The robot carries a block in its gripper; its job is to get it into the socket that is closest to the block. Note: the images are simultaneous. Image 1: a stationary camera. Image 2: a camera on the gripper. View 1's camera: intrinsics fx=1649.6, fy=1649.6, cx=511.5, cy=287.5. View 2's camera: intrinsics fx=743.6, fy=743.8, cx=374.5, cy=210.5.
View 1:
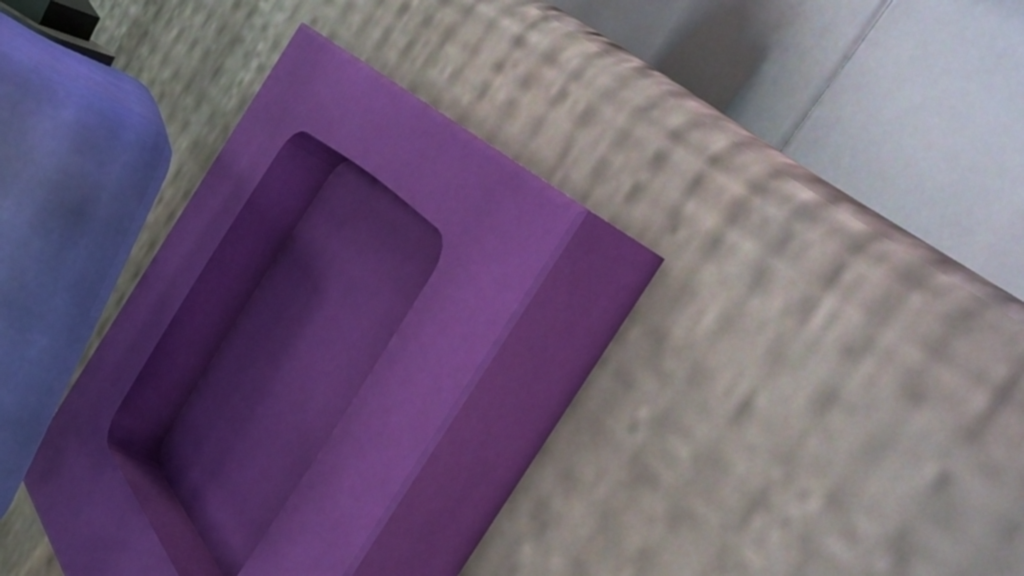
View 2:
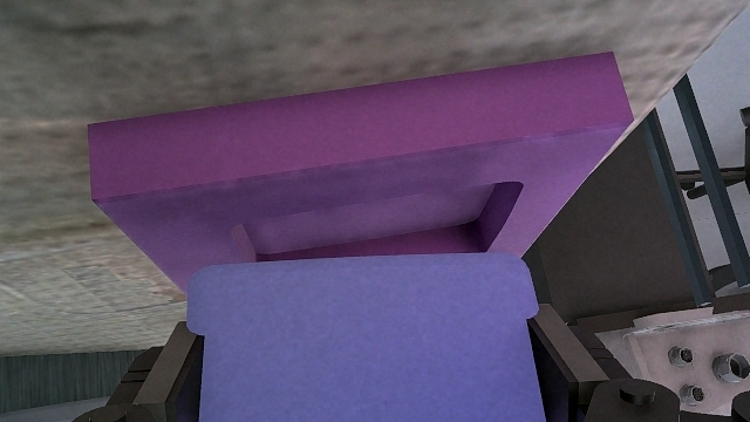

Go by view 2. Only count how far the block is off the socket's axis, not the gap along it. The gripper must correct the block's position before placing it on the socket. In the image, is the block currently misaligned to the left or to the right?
To the left
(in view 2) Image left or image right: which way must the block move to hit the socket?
Image right
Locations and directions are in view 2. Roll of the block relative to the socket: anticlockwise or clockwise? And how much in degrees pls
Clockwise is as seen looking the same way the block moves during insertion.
0°
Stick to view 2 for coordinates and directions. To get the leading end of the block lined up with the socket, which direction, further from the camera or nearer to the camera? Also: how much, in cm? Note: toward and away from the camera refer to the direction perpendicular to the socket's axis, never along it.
2.04 cm further
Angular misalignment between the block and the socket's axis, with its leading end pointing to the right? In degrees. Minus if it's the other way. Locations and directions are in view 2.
6
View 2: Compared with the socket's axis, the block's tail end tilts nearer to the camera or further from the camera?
Nearer
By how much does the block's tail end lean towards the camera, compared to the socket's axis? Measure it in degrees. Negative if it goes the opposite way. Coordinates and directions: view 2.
14
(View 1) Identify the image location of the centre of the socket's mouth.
(257, 347)
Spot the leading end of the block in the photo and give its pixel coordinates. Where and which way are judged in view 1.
(85, 290)
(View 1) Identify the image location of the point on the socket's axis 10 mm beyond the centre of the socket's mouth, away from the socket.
(210, 324)
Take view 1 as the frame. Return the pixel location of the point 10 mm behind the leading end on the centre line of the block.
(31, 268)
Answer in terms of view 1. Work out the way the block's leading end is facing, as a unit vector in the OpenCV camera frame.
[0.86, 0.38, 0.34]
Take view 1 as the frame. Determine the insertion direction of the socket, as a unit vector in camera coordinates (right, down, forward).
[0.71, 0.42, 0.56]
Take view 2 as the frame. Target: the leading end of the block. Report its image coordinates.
(362, 321)
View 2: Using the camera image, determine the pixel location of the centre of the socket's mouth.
(377, 243)
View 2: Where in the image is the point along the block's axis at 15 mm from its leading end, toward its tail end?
(365, 381)
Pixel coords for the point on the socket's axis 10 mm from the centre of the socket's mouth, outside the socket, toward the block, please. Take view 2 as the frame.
(384, 278)
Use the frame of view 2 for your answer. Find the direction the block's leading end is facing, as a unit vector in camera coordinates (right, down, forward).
[-0.05, -0.84, 0.53]
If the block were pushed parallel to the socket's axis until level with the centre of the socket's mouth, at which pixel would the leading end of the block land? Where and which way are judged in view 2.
(346, 226)
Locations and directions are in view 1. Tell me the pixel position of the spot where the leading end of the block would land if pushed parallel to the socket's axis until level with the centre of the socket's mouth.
(198, 345)
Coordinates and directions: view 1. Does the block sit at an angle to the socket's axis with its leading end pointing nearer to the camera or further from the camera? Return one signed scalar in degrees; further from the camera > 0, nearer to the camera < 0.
-15
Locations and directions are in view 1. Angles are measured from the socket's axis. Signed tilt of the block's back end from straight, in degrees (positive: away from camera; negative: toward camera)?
+15°
